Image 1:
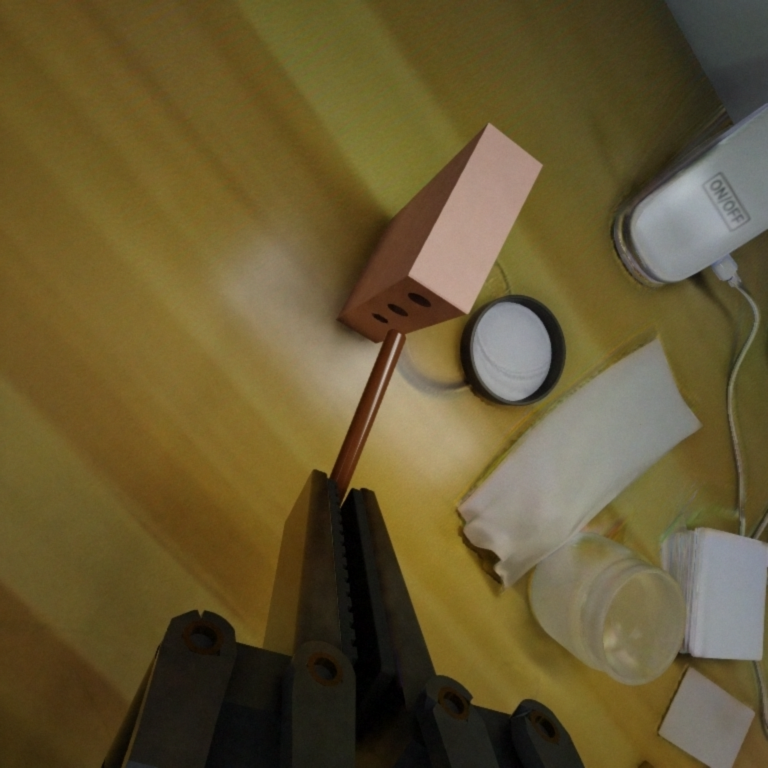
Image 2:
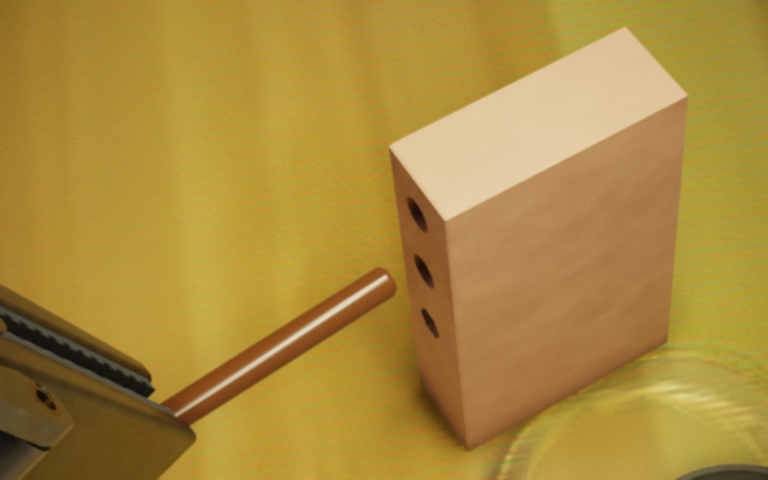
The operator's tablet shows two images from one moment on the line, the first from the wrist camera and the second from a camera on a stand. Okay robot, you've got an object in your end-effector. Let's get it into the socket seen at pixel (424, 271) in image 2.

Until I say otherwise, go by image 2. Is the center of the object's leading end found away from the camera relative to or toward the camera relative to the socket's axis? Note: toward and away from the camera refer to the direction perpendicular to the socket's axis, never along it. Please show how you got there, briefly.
Image 2: leading end at [389, 279], socket at [424, 271]
Image 1: leading end at [397, 332], socket at [397, 310]
Let g be the gap along the axis, d the offset away from image 2's camera, and s the offset downward in image 2
s ≈ -1.8 mm
In image 2 it looks 6.6 mm out along the axis: 0.97 g + 0.24 d = 6.6
In image 1 it looks 3.3 mm across the axis (right is positive): -0.71 d + 0.71 s = 3.3
Solving: g = 8.4 mm, d = -6.4 mm
So: toward
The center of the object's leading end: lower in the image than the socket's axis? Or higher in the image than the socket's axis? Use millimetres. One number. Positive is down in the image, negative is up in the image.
-1.8
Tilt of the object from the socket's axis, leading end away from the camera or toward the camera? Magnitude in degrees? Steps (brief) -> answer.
If it were straight, the object would be seen about 77° from end-on
It's seen about 74° from end-on
Its back end leans 77 - 74 = 3° toward the camera, so its leading end points away from the camera
So: away, 3°
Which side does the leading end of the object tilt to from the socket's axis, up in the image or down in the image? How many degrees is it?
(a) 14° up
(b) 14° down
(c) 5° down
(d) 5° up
d
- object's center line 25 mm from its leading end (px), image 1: [369, 405]
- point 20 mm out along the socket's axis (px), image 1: [370, 362]
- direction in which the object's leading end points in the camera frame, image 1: [0.36, -0.92, 0.16]
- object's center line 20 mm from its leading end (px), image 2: [302, 333]
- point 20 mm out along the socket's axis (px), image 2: [334, 318]
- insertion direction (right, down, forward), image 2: [0.87, -0.45, 0.23]
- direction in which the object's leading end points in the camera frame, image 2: [0.81, -0.51, 0.29]
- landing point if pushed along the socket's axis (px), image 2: [426, 259]
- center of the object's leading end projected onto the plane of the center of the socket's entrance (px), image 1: [409, 310]
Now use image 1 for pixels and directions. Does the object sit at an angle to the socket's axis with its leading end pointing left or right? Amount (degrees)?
left, 6°
